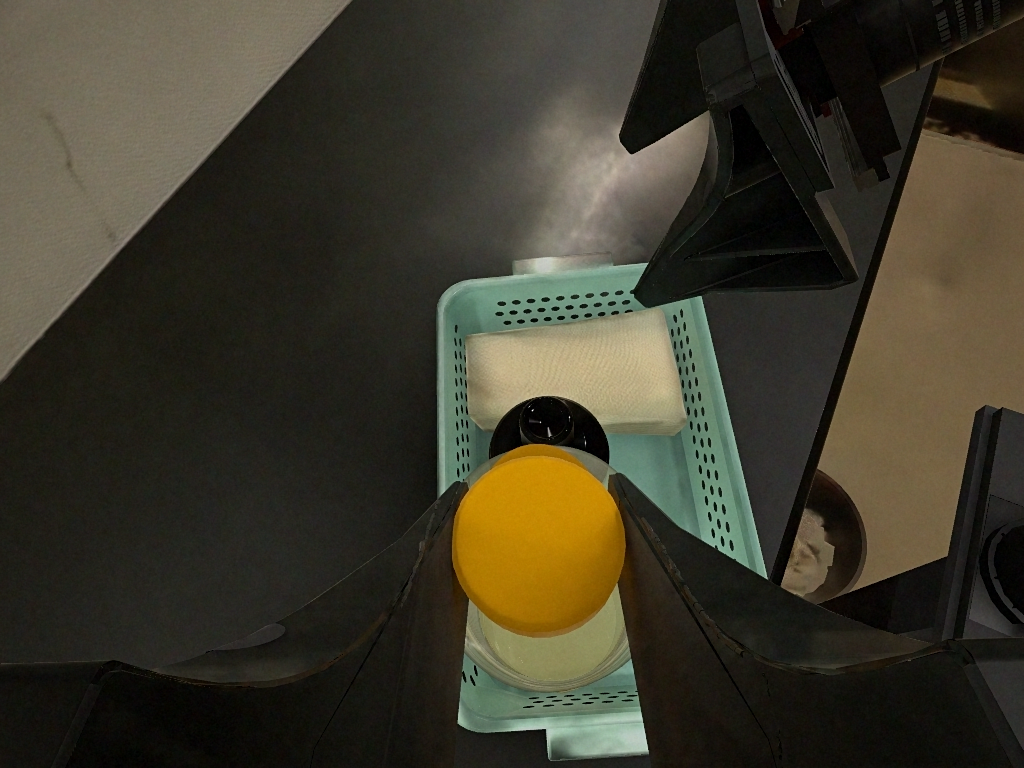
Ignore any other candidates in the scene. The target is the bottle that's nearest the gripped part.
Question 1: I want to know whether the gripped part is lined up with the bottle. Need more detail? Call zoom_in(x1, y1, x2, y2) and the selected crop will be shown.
zoom_in(320, 268, 820, 768)
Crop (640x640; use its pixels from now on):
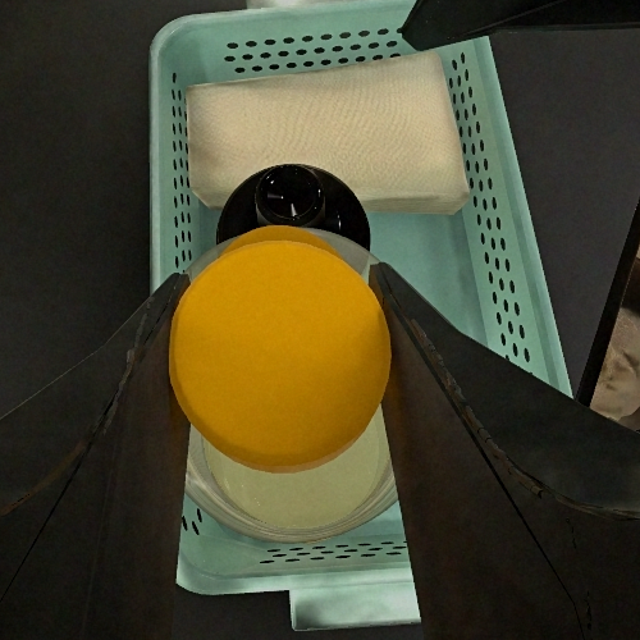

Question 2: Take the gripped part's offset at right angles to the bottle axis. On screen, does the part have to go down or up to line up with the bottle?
Up

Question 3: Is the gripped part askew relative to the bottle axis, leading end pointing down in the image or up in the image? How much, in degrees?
up, 1 degree

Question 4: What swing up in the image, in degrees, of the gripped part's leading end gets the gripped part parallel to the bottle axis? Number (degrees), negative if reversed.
-1
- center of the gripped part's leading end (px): (281, 364)
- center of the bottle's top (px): (277, 290)
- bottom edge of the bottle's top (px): (279, 362)
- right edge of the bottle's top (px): (349, 288)
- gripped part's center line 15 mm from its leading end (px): (277, 344)
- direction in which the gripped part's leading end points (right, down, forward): [0.07, 0.44, 0.90]
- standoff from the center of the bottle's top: 17.8 mm
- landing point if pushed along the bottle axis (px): (284, 384)
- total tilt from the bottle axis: 1 degree
